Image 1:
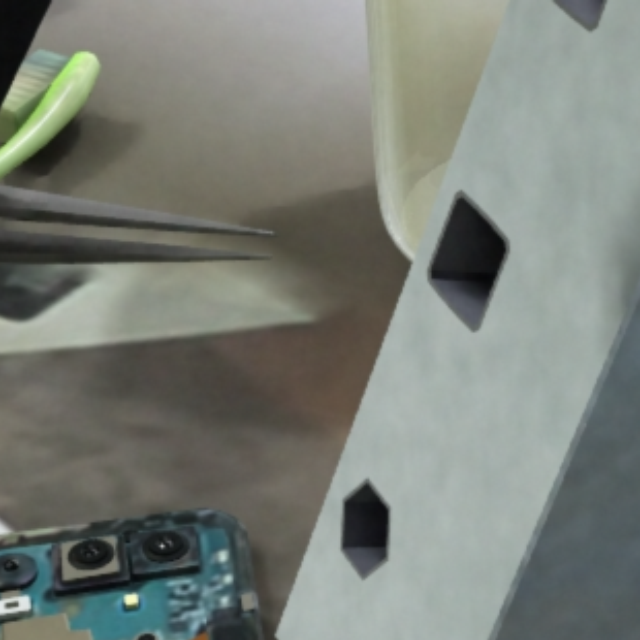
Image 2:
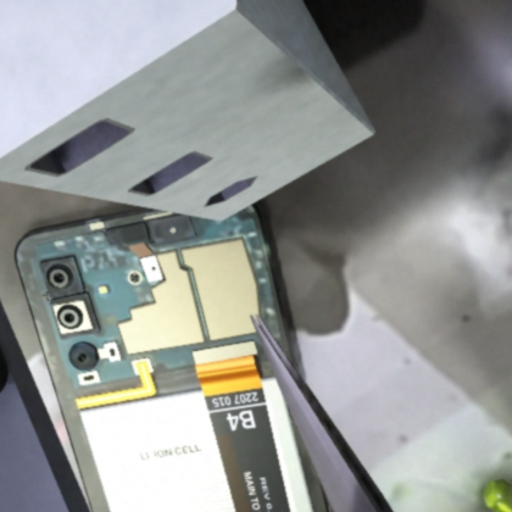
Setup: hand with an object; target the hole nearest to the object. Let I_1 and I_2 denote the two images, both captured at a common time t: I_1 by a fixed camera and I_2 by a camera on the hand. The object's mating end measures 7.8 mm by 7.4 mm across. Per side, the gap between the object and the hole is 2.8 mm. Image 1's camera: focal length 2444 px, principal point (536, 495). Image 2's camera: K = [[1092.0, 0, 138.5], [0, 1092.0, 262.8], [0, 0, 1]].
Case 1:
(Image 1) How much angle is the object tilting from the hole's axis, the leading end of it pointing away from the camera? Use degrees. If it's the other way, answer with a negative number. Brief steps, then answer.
Leading end at (274, 246)
30 mm back along its center line: (53, 228)
If it were straight, that would be at (48, 231)
The difference has a component of 5.2 px toward the camera
At about 3.8 px/mm, that's 5.2 / 3.8 = 1.4 mm
Its back end leans asin(1.4 / 30) = 3° that way, so its leading end points away from the camera
Final answer: 3
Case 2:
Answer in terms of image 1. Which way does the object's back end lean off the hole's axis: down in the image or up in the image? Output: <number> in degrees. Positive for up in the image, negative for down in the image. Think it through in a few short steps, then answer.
Leading end at (274, 246)
30 mm back along its center line: (53, 228)
If it were straight, that would be at (48, 231)
The difference has a component of 3.2 px up in the image
At about 8.75 px/mm, that's 3.2 / 8.75 = 0.4 mm
Its back end leans asin(0.4 / 30) = 1° that way, so its leading end points down in the image
Final answer: 1
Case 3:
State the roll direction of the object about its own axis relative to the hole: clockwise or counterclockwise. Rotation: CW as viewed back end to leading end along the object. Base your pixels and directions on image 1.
Counterclockwise
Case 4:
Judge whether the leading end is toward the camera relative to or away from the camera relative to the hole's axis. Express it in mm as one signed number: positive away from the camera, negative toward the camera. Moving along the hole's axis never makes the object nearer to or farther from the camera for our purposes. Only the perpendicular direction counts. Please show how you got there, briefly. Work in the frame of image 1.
Image 1: leading end at (274, 246), hole at (467, 261)
Image 2: leading end at (253, 314), hole at (170, 174)
Let g be the gap along the axis, d the offset away from image 1's camera, and s the offset downward in image 1
s ≈ -0.3 mm
In image 1 it looks 23.7 mm out along the axis: 0.82 g + 0.57 d = 23.7
In image 2 it looks 1.7 mm across the axis (right is positive): -0.74 d + 0.67 s = 1.7
Solving: g = 30.7 mm, d = -2.6 mm
Final answer: -2.6
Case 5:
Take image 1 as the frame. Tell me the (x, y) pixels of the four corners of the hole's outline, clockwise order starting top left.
(459, 192), (508, 244), (475, 330), (427, 277)
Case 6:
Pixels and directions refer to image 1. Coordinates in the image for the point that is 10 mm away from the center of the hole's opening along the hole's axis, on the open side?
(403, 257)
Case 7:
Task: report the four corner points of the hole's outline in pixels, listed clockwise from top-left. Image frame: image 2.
(129, 189), (190, 152), (210, 160), (152, 194)
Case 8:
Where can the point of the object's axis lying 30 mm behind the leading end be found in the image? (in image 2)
(335, 464)
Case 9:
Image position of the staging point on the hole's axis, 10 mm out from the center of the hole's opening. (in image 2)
(194, 221)
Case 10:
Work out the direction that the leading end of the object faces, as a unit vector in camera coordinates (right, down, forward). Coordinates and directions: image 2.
[-0.46, -0.86, 0.21]
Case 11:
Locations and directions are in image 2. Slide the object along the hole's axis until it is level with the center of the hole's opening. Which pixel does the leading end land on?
(177, 168)
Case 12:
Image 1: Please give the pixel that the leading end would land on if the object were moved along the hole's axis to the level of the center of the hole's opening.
(478, 259)
